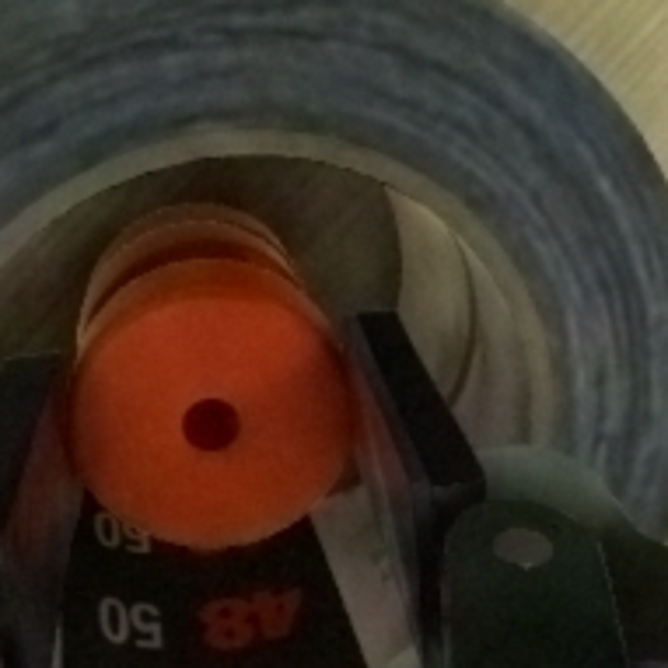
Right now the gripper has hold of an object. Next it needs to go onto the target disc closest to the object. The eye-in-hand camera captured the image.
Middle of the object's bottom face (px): (209,380)
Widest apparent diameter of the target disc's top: 241 px
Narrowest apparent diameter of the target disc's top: 215 px
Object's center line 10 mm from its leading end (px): (211,423)
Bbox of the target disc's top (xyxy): [80, 244, 316, 465]
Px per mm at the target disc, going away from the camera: 6.0
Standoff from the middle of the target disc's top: 11.9 mm
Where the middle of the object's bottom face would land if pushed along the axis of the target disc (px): (196,338)
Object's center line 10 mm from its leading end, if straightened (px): (221,422)
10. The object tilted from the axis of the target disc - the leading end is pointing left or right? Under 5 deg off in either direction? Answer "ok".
Right
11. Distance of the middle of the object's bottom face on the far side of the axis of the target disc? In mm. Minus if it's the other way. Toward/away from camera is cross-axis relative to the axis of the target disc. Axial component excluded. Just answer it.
-3.2
